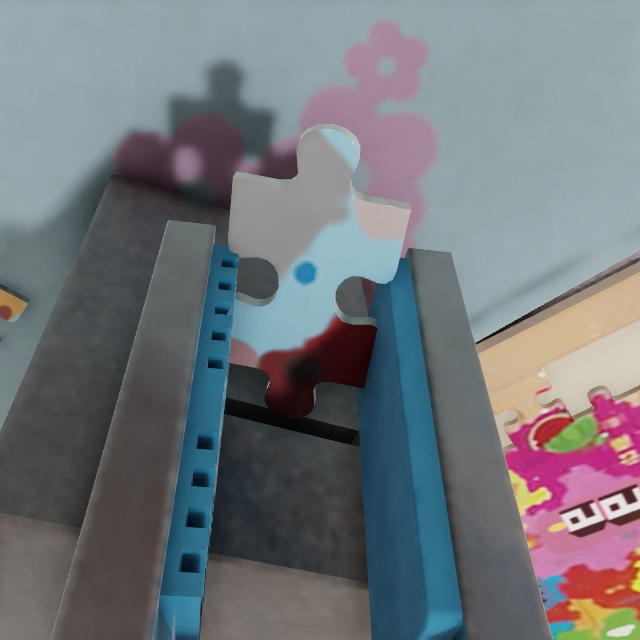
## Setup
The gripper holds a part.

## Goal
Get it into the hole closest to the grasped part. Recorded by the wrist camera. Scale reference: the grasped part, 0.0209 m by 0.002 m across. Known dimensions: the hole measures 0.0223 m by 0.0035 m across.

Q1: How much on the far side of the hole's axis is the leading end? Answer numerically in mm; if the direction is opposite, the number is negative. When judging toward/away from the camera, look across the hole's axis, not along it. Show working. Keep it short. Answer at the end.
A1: Leading end at x=287, y=413, hole at x=291, y=421
Gap along the axis ≈ 3.1 mm
Pushed straight in, it lands at x=280, y=428
Its miss has a component of 10.6 px nearer to the camera
Scale that way ≈ 4.51 px/mm
Offset = 10.6 / 4.51 = 2.4 mm
Final answer: -2.4
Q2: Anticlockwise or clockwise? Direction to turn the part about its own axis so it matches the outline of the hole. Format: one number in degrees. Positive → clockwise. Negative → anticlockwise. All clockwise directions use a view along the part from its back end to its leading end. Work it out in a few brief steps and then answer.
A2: Across its leading end, its midline runs from x=266, y=409 to x=308, y=417
Matched to the hole, that would run from x=266, y=412 to x=309, y=414
So it's rolled about 11° clockwise
Final answer: -11
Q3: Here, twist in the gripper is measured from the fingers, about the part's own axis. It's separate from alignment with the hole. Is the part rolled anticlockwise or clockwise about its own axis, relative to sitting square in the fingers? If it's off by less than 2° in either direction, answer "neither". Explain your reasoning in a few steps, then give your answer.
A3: Across its leading end, its midline runs from x=266, y=409 to x=308, y=417
Square in the fingers, that would run from x=266, y=411 to x=309, y=415
So it's rolled about 9° clockwise
Final answer: Clockwise
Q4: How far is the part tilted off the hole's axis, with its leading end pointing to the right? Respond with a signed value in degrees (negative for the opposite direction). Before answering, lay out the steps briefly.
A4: Leading end at x=287, y=413
30 mm back along its center line: x=317, y=223
If it were straight, that would be at x=375, y=240
The difference has a component of 58.7 px to the left
At about 8.35 px/mm, that's 58.7 / 8.35 = 7.0 mm
Its back end leans asin(7.0 / 30) = 13° that way, so its leading end points to the right
Final answer: 13
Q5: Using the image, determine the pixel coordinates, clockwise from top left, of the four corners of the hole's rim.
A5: x=218, y=395, x=358, y=430, x=361, y=447, x=217, y=412
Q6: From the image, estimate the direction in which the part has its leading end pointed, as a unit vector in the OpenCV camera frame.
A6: [-0.14, 0.83, 0.54]
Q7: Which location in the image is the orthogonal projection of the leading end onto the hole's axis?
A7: x=298, y=407
